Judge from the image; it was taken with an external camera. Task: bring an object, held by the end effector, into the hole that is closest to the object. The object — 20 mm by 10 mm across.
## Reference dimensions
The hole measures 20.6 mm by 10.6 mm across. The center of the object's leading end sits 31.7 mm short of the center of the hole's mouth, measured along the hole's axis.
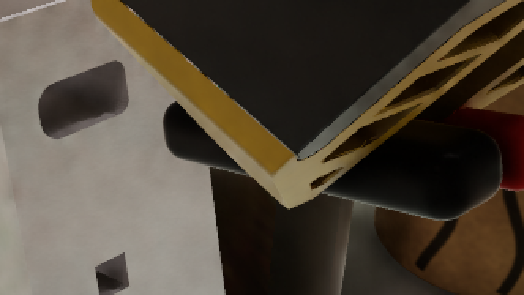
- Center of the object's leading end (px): (199, 114)
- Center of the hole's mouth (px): (84, 100)
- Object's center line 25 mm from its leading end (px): (319, 137)
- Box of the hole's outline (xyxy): [38, 60, 128, 138]
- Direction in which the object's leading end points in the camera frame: [-0.64, -0.12, 0.76]
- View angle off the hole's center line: 39°
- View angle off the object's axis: 45°
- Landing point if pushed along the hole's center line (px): (81, 84)
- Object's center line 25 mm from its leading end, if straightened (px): (318, 144)
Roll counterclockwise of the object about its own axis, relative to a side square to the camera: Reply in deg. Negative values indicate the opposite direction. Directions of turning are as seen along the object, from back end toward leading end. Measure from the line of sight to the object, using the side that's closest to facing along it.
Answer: 24
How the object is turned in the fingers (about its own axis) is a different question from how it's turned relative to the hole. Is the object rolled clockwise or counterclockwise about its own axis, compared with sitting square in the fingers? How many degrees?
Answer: 2° counterclockwise
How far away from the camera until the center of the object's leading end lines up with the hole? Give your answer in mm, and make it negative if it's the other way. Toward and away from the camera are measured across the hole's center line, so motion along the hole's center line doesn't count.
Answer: 1.6
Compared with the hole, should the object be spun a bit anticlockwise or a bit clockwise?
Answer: anticlockwise
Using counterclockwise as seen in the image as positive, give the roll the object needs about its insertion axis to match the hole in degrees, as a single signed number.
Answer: 2
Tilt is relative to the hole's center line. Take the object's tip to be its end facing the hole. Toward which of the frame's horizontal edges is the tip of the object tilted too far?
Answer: Toward the bottom edge
